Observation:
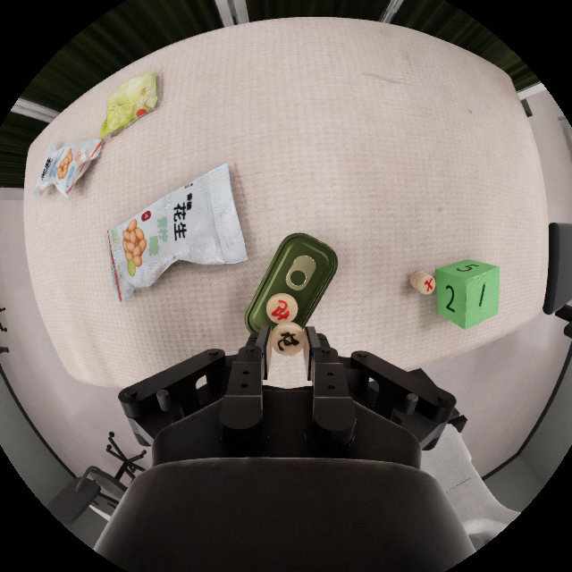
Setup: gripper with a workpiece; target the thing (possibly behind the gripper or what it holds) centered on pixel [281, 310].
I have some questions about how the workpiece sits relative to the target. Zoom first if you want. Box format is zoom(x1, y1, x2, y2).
zoom(230, 270, 330, 370)
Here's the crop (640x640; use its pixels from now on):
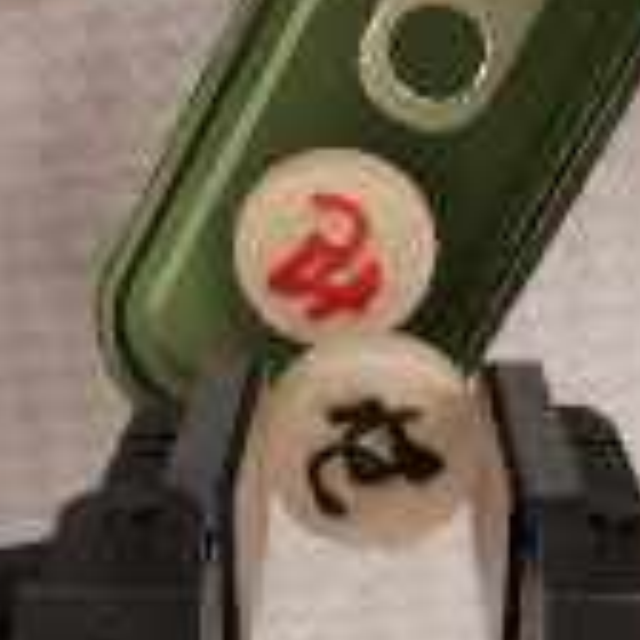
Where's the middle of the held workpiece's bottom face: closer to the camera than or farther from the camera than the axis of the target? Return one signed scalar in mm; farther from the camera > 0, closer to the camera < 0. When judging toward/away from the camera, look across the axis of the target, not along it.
14.3
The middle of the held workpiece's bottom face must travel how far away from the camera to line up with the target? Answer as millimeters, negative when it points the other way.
-14.3
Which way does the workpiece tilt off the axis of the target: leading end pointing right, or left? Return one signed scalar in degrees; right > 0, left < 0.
0
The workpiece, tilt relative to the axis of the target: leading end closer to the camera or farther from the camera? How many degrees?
2° farther
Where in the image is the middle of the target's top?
[333, 261]
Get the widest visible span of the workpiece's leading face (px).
207
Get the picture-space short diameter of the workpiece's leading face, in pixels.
187
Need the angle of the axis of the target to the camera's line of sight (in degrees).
19
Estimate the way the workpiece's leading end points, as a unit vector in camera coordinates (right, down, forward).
[0.01, -0.19, 0.98]
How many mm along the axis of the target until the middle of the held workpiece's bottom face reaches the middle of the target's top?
14.6 mm
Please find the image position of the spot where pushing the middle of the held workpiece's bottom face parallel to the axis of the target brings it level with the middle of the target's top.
[372, 371]
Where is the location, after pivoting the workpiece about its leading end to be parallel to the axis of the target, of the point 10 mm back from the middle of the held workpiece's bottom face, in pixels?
[371, 463]
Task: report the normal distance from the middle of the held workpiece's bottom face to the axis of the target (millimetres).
15.3
